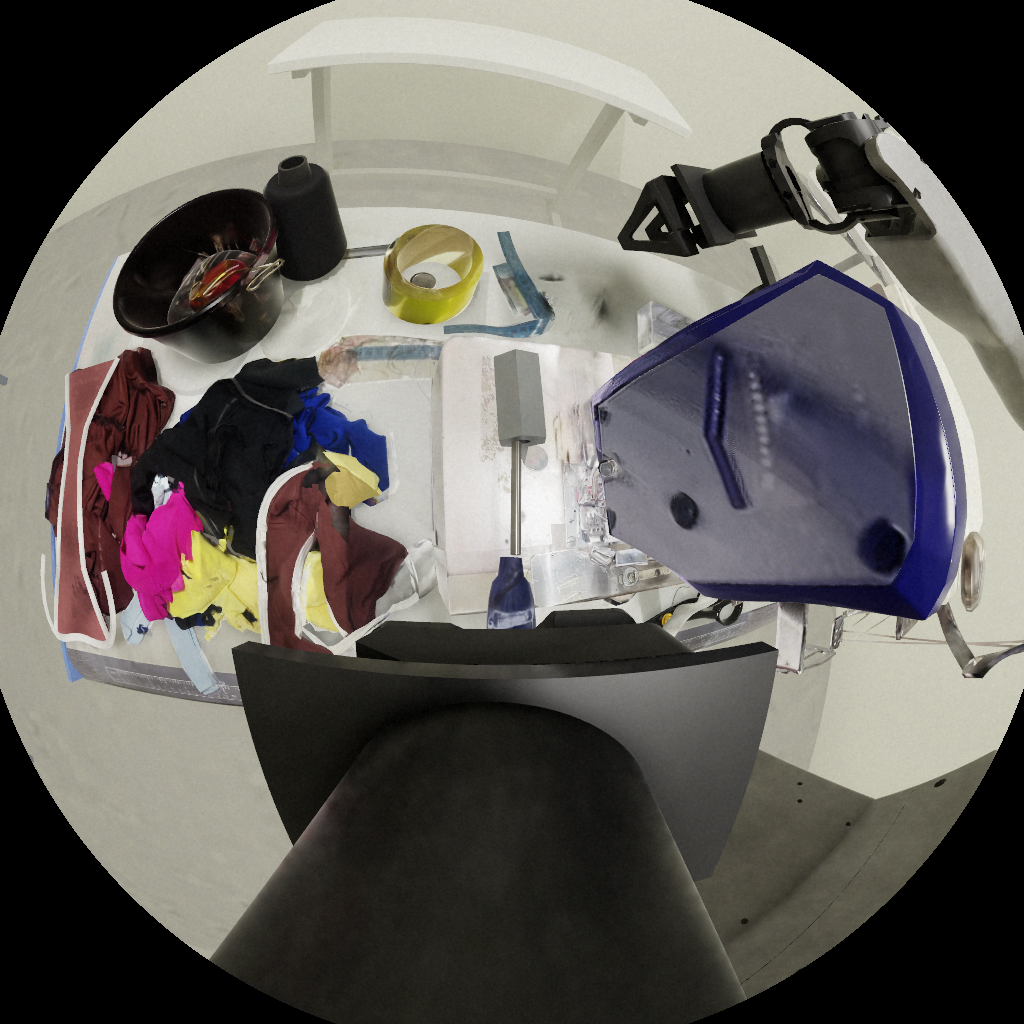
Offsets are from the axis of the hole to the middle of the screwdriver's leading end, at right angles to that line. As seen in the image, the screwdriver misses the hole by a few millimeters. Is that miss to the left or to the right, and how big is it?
To the left, 2.9 mm

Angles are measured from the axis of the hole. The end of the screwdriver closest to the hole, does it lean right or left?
It leans right.

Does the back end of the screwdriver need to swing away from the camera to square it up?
Yes
